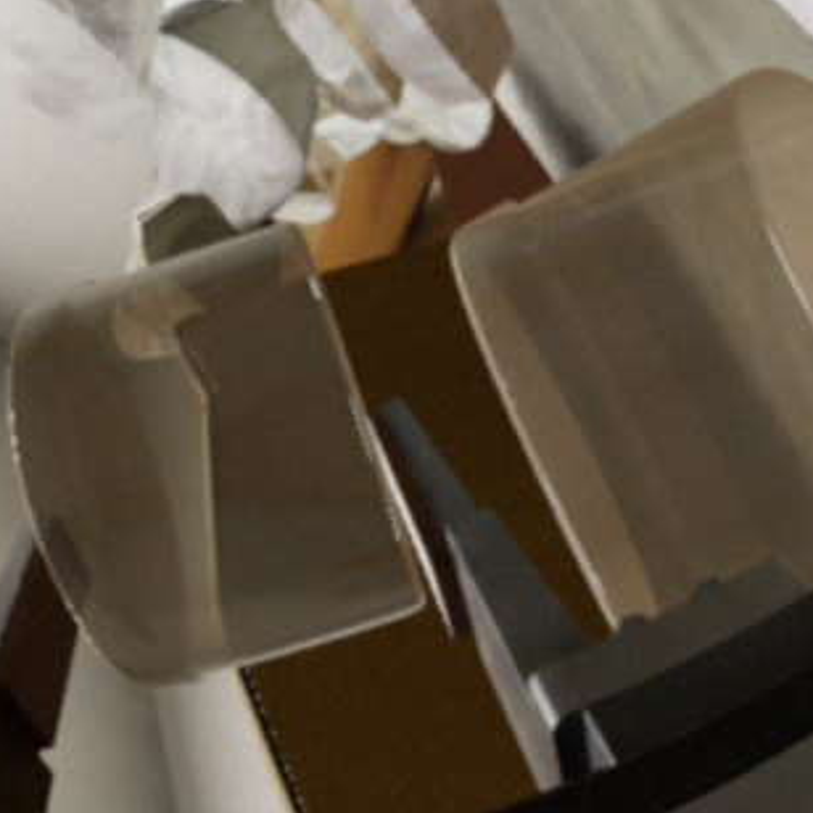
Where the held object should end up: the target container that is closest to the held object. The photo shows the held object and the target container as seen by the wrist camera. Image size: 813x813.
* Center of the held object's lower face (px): (363, 412)
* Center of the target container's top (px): (579, 474)
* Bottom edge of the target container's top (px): (682, 697)
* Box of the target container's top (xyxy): [448, 237, 683, 724]
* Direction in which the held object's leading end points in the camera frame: [0.95, -0.32, -0.01]
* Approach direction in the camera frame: [0.82, -0.49, -0.30]
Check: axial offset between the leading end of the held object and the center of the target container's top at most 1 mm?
No
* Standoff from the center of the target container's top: 39.1 mm
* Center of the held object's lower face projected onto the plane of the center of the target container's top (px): (519, 328)
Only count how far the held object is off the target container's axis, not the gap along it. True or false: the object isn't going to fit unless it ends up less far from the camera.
True
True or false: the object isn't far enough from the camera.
False
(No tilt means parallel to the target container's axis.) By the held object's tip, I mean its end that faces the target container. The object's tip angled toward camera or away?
away
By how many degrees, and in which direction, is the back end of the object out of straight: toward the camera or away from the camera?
20°, toward the camera
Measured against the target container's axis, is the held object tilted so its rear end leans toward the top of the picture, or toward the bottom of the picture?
Up
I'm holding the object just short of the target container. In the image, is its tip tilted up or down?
Down
